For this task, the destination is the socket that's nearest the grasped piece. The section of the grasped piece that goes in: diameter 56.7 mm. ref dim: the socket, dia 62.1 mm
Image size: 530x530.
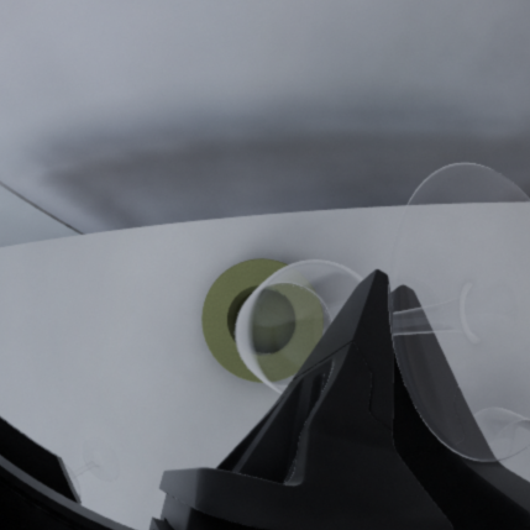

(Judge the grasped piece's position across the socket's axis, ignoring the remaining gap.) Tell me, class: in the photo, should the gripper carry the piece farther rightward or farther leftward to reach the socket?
It should carry it farther leftward.
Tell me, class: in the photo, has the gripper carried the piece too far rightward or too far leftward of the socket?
It has carried it too far rightward.
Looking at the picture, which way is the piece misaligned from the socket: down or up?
Down
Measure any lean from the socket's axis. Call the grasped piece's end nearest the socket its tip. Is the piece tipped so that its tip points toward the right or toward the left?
Its tip points toward the left.
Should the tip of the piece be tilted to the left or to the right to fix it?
The tip should be tilted to the right.
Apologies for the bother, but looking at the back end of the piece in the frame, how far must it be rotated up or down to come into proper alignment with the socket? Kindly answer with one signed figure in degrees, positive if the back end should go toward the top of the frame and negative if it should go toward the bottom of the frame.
-2.8°
